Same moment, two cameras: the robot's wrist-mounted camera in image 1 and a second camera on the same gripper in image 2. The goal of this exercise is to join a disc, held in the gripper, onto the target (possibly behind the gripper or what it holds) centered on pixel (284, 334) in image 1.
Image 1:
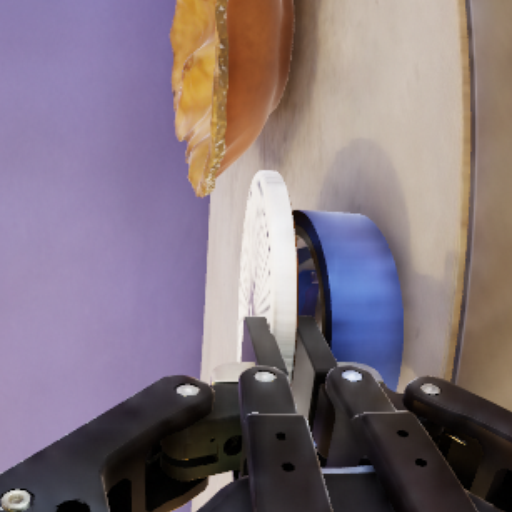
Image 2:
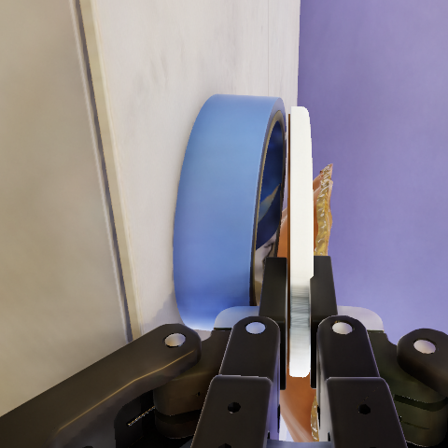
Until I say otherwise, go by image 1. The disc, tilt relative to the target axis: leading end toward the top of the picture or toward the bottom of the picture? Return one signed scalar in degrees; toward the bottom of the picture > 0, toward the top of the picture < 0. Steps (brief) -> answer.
Leading end at (271, 312)
10 mm back along its center line: (245, 311)
If it were straight, that would be at (245, 311)
The difference has a component of 0.1 px toward the top of the picture
At about 2.71 px/mm, that's 0.1 / 2.71 = 0.0 mm
Its tail end leans asin(0.0 / 10) = 0° that way
Final answer: 0
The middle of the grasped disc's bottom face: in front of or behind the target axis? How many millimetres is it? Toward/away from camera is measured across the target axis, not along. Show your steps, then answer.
Image 1: leading end at (271, 312), target at (284, 334)
Image 2: leading end at (287, 233), target at (273, 210)
Let g be the gap along the axis, d the offset away from image 1's camera, and s the offset downward in image 1
s ≈ -7.9 mm
In image 1 it looks 5.0 mm out along the axis: 0.96 g + 0.29 d + 0.01 s = 5.0
In image 2 it looks 8.7 mm across the axis (down is positive): -0.69 d - 0.72 s = 8.7
Solving: g = 6.6 mm, d = -4.4 mm
Final answer: in front, 4.4 mm
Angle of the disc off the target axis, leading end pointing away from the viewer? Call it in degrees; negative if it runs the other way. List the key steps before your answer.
If it were straight, the disc would be seen about 74° from end-on
It's seen about 81° from end-on
Its tail end leans 81 - 74 = 7° away from the viewer, so its leading end points toward the viewer
Final answer: -7
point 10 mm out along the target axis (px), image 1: (259, 333)
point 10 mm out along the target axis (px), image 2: (297, 213)
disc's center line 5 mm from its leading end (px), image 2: (300, 234)
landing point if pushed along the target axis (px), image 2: (271, 232)
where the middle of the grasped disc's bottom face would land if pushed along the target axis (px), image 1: (288, 313)
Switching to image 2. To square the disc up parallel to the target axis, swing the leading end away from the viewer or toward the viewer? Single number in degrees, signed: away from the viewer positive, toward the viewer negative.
+5
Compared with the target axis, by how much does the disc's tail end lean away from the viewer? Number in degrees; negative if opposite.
+5
